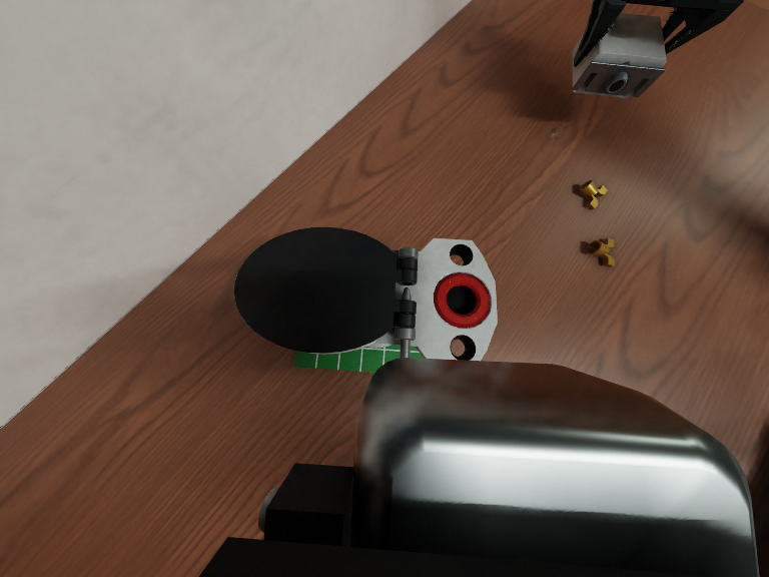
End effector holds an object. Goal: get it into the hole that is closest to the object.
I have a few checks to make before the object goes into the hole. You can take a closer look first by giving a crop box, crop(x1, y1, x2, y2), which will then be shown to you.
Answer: crop(360, 240, 470, 350)
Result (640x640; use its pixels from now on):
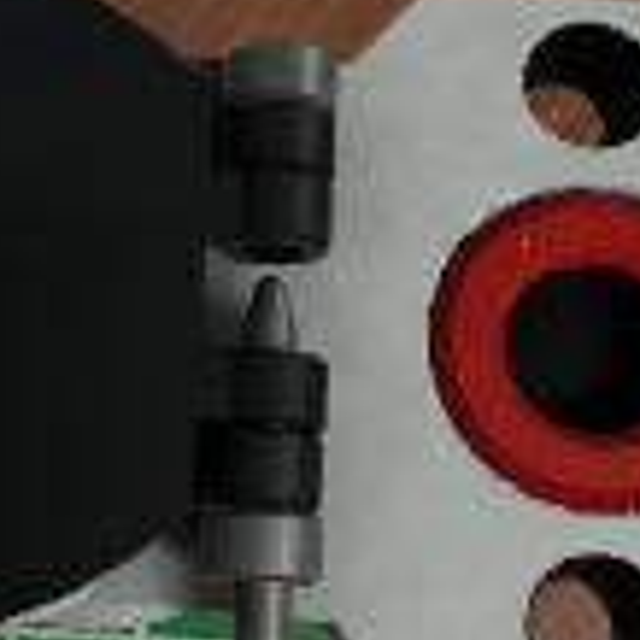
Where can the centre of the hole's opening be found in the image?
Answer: (273, 252)
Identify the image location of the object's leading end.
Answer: (270, 274)
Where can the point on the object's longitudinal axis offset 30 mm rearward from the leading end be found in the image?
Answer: (264, 553)
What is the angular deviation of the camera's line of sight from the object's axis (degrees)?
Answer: 75.4 degrees
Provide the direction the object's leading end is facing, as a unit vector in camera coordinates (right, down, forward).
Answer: [0.05, -0.97, 0.24]
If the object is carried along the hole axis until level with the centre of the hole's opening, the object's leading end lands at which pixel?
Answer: (272, 248)
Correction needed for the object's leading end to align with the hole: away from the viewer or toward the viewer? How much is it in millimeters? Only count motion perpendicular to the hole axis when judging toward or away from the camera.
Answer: Hard to tell from this view: somewhere between 0.0 mm and 11.0 mm away. A closer look or another angle would help.
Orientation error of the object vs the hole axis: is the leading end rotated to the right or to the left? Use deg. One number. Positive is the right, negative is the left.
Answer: -1.1
